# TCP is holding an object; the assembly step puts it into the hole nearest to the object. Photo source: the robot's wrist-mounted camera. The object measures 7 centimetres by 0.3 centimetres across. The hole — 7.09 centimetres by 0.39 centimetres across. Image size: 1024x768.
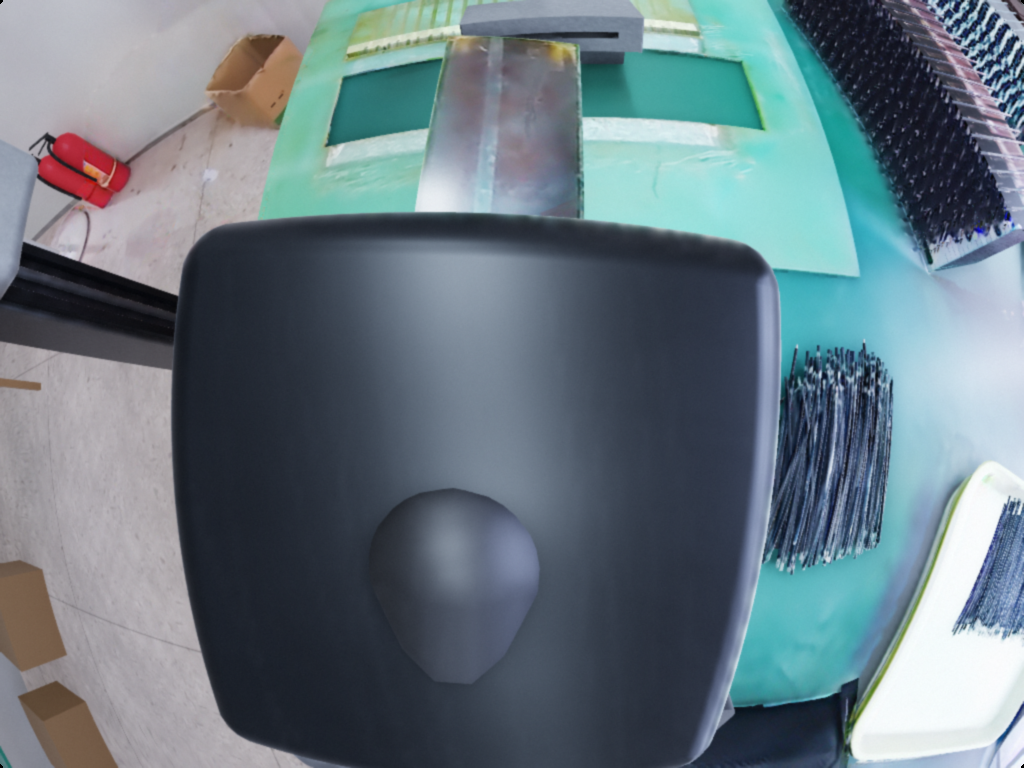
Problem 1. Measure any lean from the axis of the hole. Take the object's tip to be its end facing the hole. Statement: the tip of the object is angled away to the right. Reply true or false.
true

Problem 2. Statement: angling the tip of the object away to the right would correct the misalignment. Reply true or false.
false

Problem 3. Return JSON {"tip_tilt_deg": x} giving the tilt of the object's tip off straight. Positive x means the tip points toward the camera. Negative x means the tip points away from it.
{"tip_tilt_deg": 20}

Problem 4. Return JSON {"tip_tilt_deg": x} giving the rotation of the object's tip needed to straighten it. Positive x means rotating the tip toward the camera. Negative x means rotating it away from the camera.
{"tip_tilt_deg": -20}

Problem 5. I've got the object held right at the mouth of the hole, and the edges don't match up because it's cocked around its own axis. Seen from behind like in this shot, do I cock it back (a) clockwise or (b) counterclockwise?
b

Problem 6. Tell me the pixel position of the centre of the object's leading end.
[513, 39]

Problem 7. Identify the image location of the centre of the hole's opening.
[552, 35]

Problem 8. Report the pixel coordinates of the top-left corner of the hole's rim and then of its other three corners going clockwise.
[485, 37], [618, 32], [618, 38], [486, 43]

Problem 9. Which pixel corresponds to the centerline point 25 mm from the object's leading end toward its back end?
[511, 67]

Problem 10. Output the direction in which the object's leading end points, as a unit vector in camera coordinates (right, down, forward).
[0.05, -0.99, 0.11]

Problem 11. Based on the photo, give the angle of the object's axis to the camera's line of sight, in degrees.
39

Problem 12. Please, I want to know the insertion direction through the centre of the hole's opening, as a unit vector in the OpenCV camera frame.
[0.02, -0.89, 0.45]

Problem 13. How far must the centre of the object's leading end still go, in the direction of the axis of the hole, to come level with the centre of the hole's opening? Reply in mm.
0.7 mm

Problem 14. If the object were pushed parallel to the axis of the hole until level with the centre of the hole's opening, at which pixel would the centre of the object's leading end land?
[513, 39]
